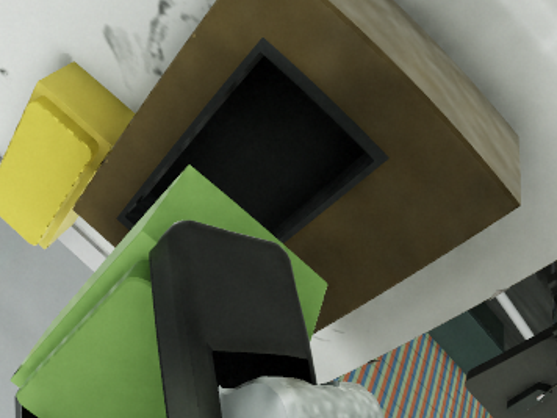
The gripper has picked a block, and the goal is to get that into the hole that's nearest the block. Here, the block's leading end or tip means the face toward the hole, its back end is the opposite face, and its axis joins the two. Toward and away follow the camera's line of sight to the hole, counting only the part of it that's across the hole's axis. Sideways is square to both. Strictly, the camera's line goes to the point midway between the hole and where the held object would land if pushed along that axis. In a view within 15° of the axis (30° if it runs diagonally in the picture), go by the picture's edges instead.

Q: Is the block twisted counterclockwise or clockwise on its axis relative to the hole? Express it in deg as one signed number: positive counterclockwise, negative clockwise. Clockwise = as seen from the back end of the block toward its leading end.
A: -1
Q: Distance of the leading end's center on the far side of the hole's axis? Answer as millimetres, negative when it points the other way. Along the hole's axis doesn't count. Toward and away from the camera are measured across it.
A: +7.3
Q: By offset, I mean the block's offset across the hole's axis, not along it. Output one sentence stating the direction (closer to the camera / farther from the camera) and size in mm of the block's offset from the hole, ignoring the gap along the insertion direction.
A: The block is 7.3 mm farther from the camera.
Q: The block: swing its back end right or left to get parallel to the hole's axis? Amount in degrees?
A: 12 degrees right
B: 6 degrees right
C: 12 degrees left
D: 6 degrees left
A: D
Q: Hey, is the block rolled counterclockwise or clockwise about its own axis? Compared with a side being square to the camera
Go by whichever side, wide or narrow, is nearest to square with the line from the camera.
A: clockwise
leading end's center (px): [165, 307]
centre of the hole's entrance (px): [232, 190]
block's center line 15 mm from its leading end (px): [135, 358]
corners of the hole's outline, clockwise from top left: [259, 51], [374, 160], [210, 294], [124, 216]
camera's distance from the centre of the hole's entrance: 14.0 cm
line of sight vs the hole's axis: 38 degrees
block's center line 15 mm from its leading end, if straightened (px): [128, 355]
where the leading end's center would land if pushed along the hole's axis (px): [232, 220]
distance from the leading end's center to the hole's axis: 8.6 mm
